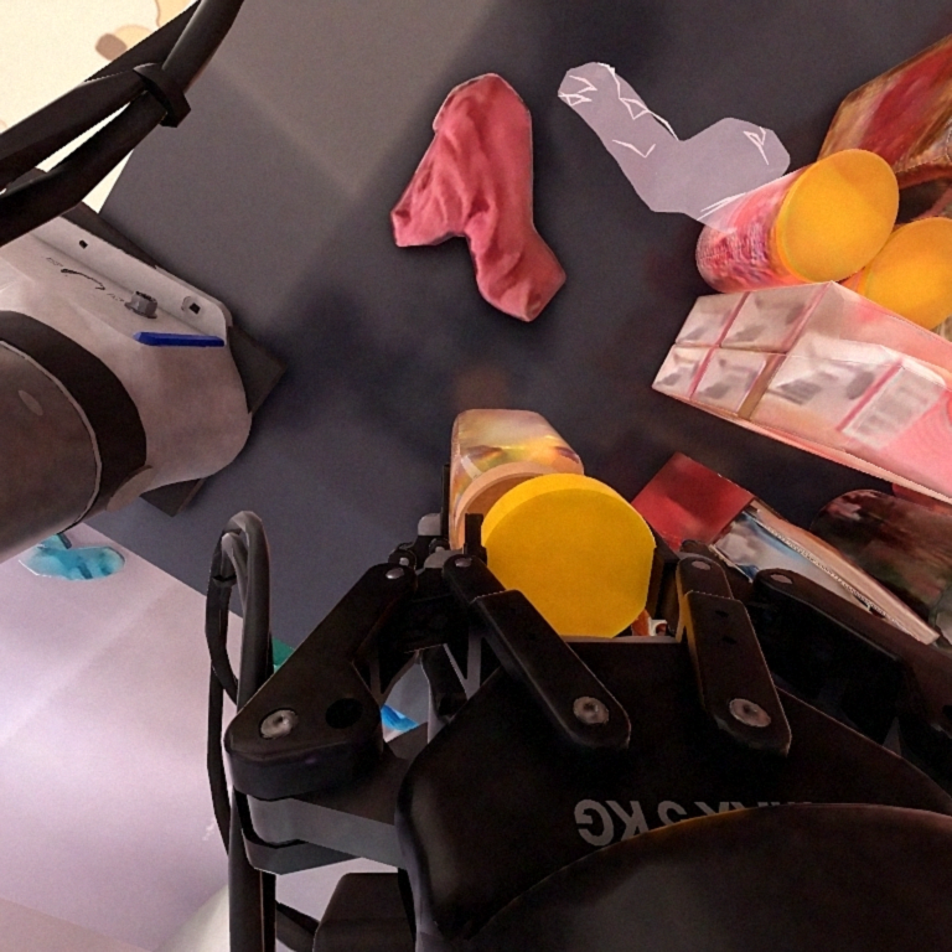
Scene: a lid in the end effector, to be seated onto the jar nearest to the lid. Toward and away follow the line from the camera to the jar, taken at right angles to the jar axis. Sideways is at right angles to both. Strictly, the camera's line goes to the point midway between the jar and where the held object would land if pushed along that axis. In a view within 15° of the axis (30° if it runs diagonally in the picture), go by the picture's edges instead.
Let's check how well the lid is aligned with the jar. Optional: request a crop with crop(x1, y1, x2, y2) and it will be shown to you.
crop(390, 330, 720, 660)
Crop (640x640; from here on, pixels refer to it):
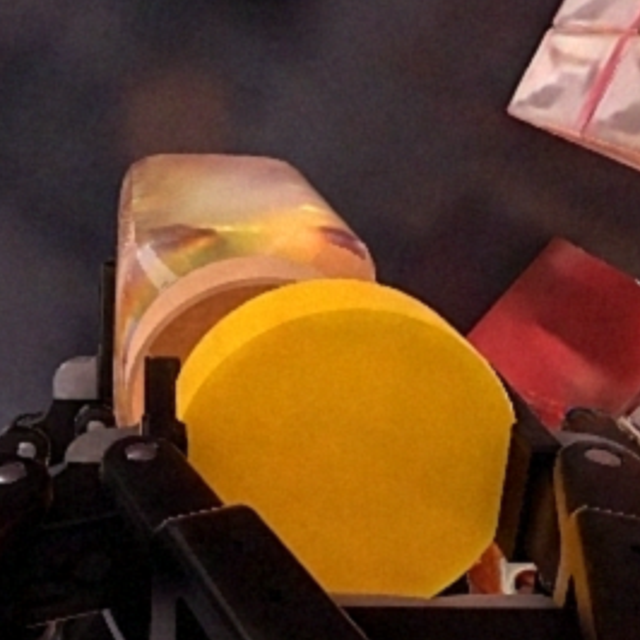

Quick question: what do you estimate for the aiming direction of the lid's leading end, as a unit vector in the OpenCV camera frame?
[-0.01, -0.28, 0.96]

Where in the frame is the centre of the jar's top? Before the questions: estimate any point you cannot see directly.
(258, 402)

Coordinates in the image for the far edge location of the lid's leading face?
(372, 562)

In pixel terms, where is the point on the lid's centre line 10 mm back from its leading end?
(337, 459)

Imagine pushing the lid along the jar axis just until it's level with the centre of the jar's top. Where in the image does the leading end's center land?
(308, 393)

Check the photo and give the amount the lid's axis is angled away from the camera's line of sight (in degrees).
28

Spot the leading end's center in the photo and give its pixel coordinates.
(325, 433)

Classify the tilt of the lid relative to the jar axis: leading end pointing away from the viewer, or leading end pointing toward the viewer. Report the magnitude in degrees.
4° away

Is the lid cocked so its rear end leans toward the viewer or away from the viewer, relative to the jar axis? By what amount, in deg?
4° toward

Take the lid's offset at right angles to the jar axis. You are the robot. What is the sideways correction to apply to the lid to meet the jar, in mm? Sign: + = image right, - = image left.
-10.0 mm

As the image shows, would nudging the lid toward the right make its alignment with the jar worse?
Yes
